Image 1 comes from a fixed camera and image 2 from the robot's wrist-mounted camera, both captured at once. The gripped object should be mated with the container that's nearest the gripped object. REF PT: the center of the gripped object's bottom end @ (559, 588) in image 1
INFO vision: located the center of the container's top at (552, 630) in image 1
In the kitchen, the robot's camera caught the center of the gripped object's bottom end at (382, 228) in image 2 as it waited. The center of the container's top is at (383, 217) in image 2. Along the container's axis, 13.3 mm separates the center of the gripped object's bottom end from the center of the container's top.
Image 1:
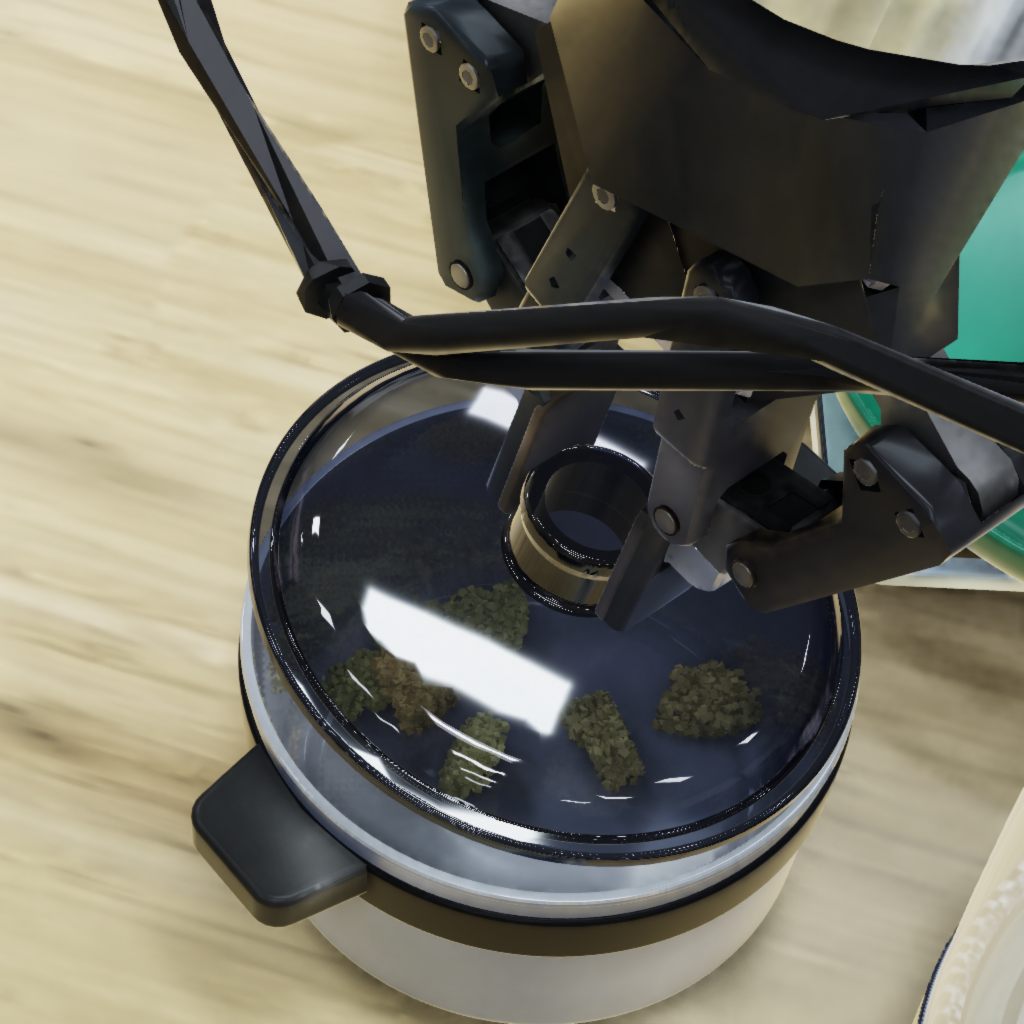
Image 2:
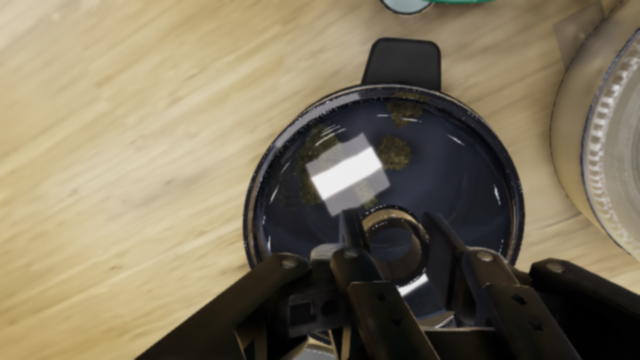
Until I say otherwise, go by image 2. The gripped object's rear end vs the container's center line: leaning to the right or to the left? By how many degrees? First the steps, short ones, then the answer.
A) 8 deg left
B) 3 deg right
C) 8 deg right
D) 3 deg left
Leading end at (382, 228)
20 mm back along its center line: (390, 246)
If it were straight, that would be at (383, 251)
The difference has a component of 7.1 px to the right
At about 2.54 px/mm, that's 7.1 / 2.54 = 2.8 mm
Its rear end leans asin(2.8 / 20) = 8° that way, so its leading end points to the left
=> C
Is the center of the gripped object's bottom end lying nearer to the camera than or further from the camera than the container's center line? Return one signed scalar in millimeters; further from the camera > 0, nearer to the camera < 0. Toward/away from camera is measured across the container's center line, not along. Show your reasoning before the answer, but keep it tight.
Image 2: leading end at (382, 228), container at (383, 217)
Image 1: leading end at (559, 588), container at (552, 630)
Let g be the gap along the axis, d the offset away from image 2's camera, and s the offset to the right in image 2
s ≈ -0.3 mm
In image 2 it looks 5.0 mm out along the axis: 0.43 g + 0.9 d = 5.0
In image 1 it looks 8.4 mm out along the axis: 0.58 g - 0.68 d - 0.45 s = 8.4
Solving: g = 13.3 mm, d = -0.8 mm
=> -0.8
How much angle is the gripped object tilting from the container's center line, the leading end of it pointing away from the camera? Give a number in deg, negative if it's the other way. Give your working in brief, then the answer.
Leading end at (382, 228)
20 mm back along its center line: (390, 246)
If it were straight, that would be at (383, 251)
The difference has a component of 5.0 px nearer to the camera
At about 2.2 px/mm, that's 5.0 / 2.2 = 2.3 mm
Its rear end leans asin(2.3 / 20) = 7° that way, so its leading end points further from the camera
=> 7
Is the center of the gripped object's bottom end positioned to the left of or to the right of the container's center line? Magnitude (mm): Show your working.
Leading end at (382, 228), container at (383, 217)
Gap along the axis ≈ 13.3 mm
Pushed straight on, it lands at (382, 216)
Its miss has a component of 0.7 px to the left
Scale that way ≈ 2.13 px/mm
Offset = 0.7 / 2.13 = 0.3 mm
=> Left, 0.3 mm
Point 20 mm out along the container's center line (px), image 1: (560, 571)
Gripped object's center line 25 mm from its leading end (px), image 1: (593, 513)
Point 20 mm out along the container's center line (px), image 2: (384, 237)
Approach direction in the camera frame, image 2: [0.12, -0.35, 0.93]
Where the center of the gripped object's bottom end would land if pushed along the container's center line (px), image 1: (553, 627)
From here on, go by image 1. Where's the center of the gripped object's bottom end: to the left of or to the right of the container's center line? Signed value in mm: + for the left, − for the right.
-0.2
